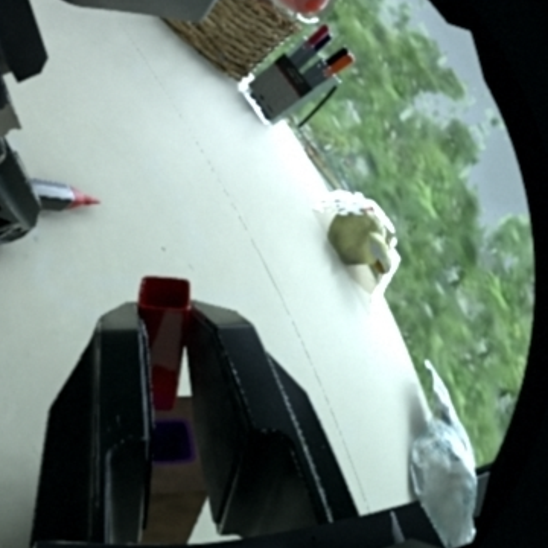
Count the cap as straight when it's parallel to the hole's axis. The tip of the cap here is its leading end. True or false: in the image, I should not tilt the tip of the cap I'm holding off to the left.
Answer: False
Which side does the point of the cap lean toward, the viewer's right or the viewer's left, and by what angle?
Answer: The viewer's right, 2°
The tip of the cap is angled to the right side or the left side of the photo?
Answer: It is angled to the right side.
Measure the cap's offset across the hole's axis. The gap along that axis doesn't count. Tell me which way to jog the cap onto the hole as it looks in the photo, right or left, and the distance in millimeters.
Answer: Right, 4.4 millimeters
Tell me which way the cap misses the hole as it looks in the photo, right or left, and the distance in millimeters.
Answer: Left, 4.4 millimeters
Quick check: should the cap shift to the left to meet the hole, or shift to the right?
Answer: It should shift to the right.
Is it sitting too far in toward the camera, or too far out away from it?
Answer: Too far out away from it
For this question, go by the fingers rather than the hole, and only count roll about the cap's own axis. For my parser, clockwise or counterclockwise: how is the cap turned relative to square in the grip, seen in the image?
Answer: clockwise
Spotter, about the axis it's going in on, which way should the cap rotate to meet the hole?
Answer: Counterclockwise
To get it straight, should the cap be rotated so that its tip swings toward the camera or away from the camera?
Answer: Toward the camera
